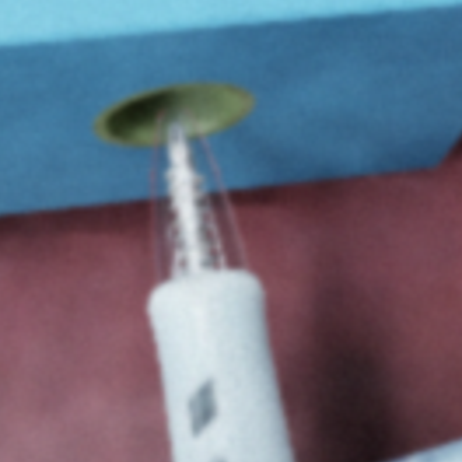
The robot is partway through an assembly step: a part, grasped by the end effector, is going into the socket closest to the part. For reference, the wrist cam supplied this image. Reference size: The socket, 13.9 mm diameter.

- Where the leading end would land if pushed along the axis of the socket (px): [171, 99]
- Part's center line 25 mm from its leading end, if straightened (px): [219, 365]
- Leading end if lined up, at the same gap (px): [175, 127]

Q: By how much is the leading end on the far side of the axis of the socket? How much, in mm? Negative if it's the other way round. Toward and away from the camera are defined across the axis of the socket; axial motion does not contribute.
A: -5
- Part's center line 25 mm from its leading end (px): [218, 368]
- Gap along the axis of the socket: 1 mm
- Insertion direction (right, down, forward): [-0.16, -0.88, 0.45]
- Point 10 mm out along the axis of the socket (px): [191, 211]
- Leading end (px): [173, 110]
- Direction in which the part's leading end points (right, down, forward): [-0.16, -0.89, 0.42]
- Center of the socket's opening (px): [173, 115]
